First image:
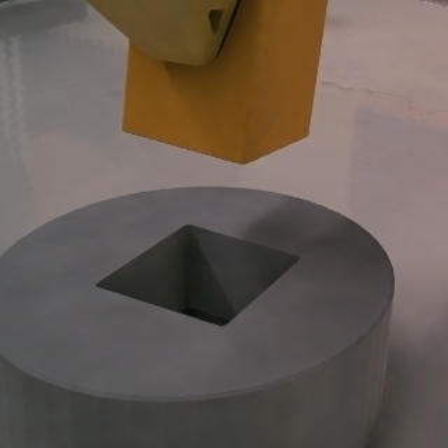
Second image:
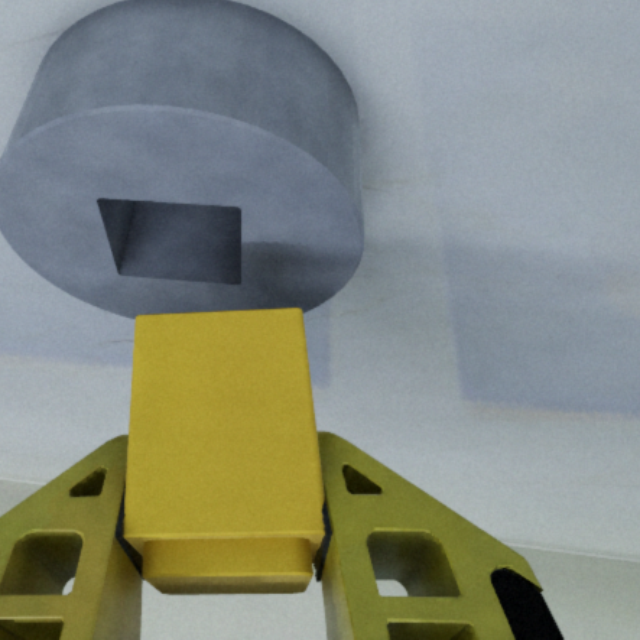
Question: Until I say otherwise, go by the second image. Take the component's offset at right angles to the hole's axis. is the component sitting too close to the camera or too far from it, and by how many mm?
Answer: too close to the camera, 8 mm
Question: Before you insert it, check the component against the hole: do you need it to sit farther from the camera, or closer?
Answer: Farther
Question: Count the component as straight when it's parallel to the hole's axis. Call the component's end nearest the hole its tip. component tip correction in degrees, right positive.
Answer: 8
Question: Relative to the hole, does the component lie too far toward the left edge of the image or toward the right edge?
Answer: It lies too far toward the right edge.
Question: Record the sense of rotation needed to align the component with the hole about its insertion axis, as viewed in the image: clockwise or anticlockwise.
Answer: clockwise
